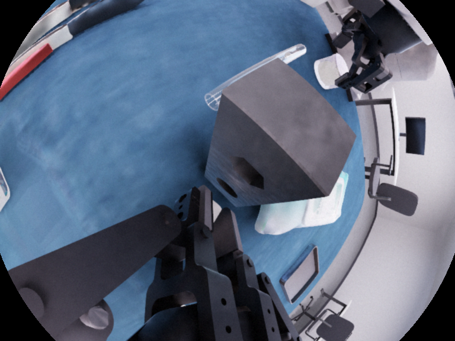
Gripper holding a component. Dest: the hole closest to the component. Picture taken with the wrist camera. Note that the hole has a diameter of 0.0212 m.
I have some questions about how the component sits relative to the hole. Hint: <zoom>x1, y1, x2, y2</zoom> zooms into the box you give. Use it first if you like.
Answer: <zoom>180, 140, 280, 240</zoom>
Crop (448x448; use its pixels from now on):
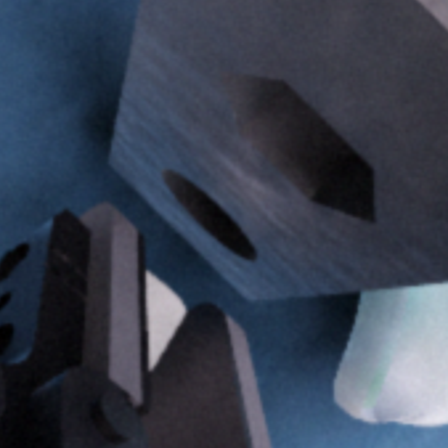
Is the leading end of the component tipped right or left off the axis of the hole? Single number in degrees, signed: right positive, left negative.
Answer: -8
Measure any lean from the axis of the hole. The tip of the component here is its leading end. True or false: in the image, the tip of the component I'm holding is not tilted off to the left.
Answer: False
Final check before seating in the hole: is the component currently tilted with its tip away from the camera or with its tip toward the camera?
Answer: It is tilted with its tip 6° away from the camera.
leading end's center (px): (145, 281)
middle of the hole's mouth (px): (208, 215)
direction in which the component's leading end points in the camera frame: [0.56, -0.73, 0.39]
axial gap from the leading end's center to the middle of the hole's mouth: 15.2 mm
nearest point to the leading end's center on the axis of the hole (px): (143, 282)
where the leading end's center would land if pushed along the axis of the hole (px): (212, 212)
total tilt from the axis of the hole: 10°
